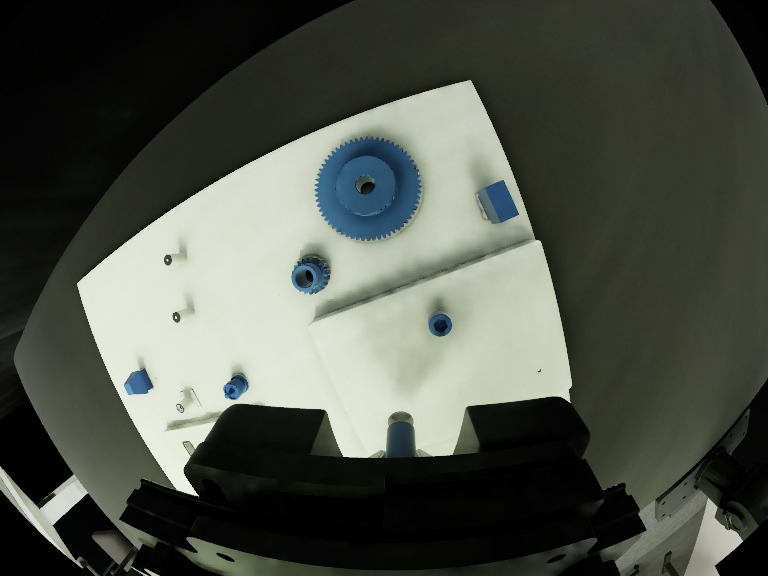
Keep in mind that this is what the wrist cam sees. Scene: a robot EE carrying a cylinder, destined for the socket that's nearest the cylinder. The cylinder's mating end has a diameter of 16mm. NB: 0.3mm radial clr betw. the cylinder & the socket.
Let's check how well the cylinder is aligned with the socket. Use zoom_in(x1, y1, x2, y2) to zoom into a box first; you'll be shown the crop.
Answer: zoom_in(350, 370, 460, 480)
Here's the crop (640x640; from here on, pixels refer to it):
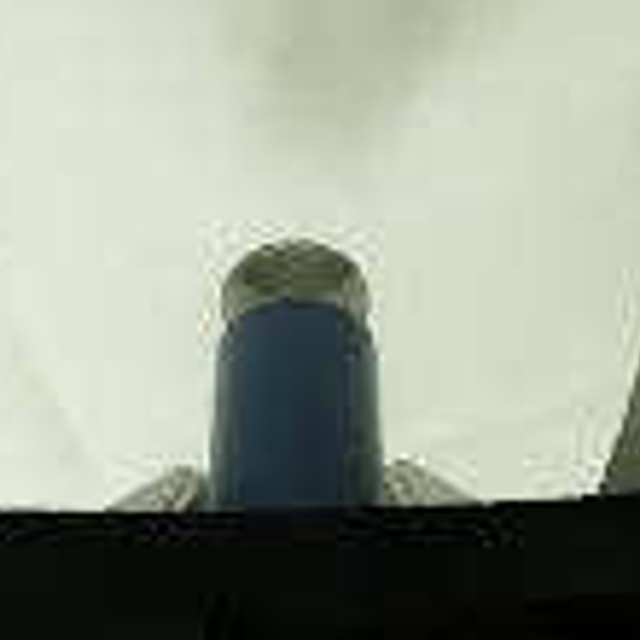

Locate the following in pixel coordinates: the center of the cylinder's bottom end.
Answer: [296, 356]

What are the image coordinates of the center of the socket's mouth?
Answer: [295, 303]

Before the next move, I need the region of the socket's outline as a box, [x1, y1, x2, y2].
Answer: [220, 241, 370, 363]

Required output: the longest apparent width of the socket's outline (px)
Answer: 151 px

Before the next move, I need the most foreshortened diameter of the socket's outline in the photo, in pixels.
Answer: 122 px

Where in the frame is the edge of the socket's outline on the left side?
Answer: [219, 304]

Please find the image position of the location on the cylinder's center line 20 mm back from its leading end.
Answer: [295, 497]

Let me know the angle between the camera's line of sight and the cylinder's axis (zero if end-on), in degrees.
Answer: 41 deg

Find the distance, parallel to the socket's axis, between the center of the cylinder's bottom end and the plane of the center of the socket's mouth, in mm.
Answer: 24.3 mm

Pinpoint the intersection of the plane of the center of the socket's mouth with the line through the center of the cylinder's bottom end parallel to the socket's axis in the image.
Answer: [295, 233]

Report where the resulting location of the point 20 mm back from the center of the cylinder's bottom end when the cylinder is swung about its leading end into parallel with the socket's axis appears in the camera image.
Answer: [296, 479]

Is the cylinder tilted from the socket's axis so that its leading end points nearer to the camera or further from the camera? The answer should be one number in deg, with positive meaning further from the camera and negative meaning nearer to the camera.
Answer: -7

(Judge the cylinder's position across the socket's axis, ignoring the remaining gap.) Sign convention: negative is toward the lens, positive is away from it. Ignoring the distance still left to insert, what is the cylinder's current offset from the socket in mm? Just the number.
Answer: -9.4

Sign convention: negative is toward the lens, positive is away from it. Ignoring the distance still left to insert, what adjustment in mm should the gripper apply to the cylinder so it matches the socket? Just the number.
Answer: 9.4
